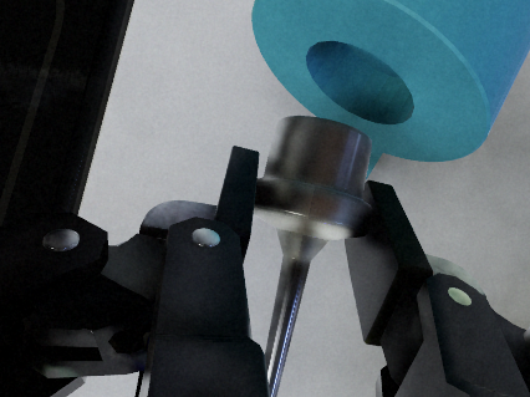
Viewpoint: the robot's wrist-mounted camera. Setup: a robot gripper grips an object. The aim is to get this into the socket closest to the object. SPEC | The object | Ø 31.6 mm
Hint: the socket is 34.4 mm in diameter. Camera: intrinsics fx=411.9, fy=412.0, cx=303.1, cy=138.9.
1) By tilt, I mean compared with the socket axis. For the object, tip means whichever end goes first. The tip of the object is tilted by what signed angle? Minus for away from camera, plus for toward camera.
+5°

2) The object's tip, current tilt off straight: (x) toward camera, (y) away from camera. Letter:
x

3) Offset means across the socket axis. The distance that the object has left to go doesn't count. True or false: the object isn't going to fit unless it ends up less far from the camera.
False

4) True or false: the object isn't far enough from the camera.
True

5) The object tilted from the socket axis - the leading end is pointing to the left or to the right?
left
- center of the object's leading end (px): (324, 131)
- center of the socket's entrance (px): (357, 86)
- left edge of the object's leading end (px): (277, 119)
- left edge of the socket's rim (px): (306, 53)
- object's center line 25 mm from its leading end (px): (304, 225)
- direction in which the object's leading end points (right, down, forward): [0.22, -0.95, 0.24]
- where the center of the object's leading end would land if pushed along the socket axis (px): (358, 81)
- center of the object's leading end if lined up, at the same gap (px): (324, 135)
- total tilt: 21°
